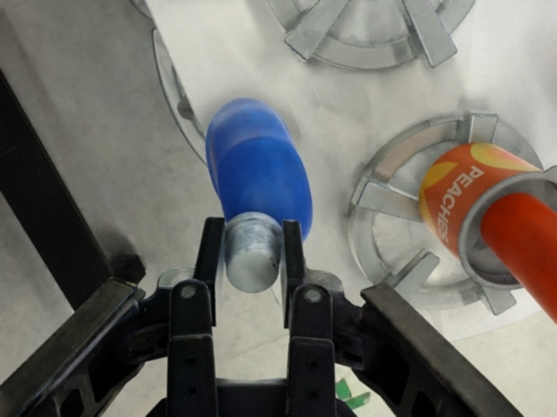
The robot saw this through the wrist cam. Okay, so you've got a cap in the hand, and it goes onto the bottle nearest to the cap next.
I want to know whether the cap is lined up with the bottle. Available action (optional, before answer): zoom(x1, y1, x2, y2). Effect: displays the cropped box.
zoom(190, 150, 320, 280)
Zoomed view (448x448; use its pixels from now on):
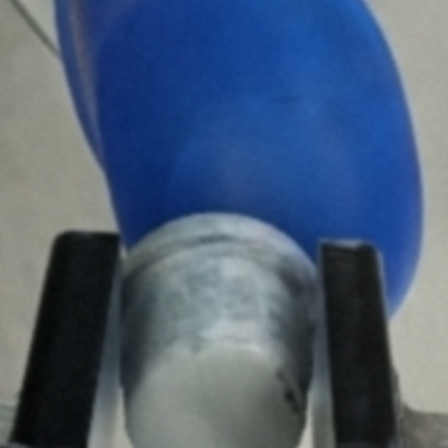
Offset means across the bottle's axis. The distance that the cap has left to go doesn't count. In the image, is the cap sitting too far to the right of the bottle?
No
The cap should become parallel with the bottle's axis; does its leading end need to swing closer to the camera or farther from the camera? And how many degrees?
Farther, 4°
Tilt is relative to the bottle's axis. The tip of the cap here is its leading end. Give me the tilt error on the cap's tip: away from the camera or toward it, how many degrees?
Toward the camera, 4°
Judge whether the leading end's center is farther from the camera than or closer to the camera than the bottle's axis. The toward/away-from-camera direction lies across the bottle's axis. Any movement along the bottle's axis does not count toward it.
Farther
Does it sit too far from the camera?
Yes.
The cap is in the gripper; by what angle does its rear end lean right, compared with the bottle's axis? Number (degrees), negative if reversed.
-7
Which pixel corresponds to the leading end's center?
(216, 309)
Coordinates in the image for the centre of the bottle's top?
(288, 253)
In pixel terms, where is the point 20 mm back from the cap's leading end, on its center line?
(215, 398)
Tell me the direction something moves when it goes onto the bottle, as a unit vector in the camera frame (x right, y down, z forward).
[-0.13, -0.33, 0.93]
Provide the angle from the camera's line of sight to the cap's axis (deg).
28°
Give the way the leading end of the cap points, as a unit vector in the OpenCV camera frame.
[-0.04, -0.42, 0.91]
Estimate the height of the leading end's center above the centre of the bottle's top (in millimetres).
5 mm
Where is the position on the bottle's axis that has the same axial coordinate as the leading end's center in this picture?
(293, 268)
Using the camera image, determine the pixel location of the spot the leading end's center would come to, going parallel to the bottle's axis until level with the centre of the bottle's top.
(212, 293)
